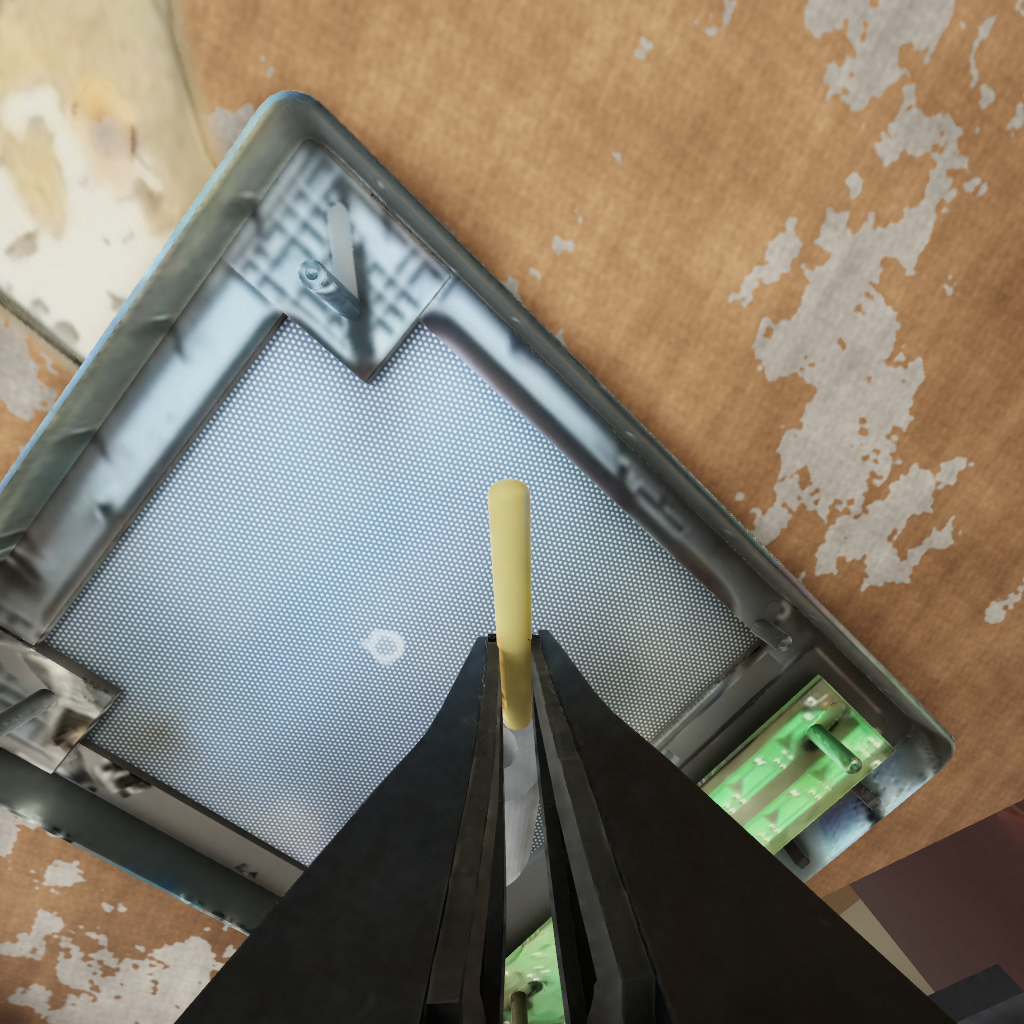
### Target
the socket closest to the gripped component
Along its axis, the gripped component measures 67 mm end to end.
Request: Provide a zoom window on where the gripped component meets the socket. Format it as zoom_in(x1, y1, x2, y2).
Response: zoom_in(360, 570, 620, 830)
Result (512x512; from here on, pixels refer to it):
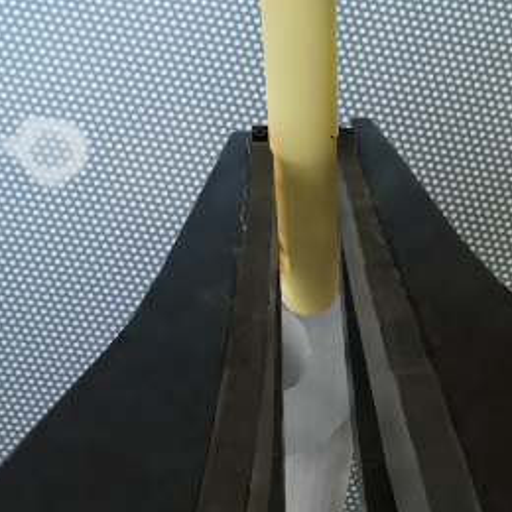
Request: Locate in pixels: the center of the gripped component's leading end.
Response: (309, 296)
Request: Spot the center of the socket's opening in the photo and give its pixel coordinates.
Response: (266, 348)
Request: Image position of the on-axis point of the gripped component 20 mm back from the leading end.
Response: (305, 189)
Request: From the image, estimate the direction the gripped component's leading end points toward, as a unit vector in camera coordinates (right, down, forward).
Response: [0.03, 0.90, 0.44]
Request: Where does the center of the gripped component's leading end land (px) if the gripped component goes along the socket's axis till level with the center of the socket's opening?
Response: (301, 370)
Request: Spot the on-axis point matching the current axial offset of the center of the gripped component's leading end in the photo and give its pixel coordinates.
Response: (272, 274)
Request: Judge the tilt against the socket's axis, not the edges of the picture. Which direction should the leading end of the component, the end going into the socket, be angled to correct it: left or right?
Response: left
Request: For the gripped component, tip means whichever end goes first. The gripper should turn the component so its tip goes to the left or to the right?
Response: So the tip goes to the left.
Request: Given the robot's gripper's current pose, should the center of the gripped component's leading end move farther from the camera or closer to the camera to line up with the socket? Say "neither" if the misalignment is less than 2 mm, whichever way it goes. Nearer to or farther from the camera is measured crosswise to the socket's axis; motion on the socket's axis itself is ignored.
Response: farther
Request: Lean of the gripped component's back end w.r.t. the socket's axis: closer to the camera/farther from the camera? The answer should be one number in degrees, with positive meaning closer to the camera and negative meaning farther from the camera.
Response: 1.4
